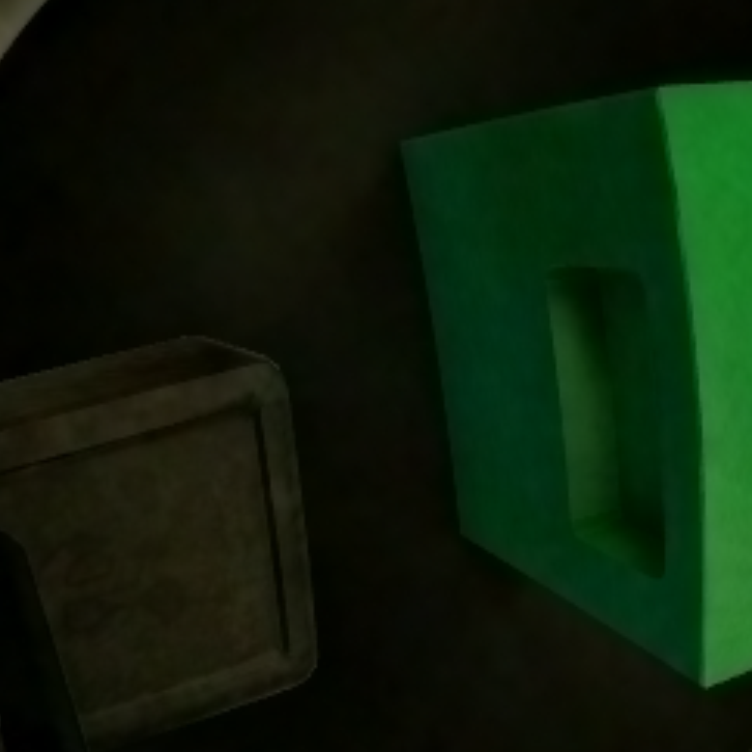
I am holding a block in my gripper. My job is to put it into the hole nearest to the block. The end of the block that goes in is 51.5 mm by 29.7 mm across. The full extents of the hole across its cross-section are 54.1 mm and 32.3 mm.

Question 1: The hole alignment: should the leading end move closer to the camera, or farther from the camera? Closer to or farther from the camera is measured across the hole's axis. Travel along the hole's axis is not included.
farther

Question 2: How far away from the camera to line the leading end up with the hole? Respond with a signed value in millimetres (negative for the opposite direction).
+5.8

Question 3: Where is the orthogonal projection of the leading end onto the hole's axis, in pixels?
[263, 501]

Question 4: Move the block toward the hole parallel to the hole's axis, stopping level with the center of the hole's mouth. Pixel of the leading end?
[623, 412]

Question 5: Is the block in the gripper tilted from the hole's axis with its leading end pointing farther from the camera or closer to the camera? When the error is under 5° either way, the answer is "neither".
farther

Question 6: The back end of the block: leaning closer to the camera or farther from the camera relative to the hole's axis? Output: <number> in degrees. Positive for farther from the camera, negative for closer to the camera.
-9

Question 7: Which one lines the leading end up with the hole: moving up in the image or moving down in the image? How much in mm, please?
0.1 mm down

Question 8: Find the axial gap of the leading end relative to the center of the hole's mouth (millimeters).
66.4

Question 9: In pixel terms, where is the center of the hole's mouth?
[606, 417]

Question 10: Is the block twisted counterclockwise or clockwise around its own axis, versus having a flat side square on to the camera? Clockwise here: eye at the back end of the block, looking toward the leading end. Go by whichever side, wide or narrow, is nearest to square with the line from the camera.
clockwise

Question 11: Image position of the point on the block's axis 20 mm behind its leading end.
[152, 533]

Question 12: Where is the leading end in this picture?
[271, 498]

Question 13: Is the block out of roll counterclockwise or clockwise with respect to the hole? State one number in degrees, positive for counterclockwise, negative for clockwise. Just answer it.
-5

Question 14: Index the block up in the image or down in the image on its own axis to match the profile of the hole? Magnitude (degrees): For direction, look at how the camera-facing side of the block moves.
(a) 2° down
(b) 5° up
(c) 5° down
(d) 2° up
b

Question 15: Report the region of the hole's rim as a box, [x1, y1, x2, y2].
[542, 263, 665, 585]

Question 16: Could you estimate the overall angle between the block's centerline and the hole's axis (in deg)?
9
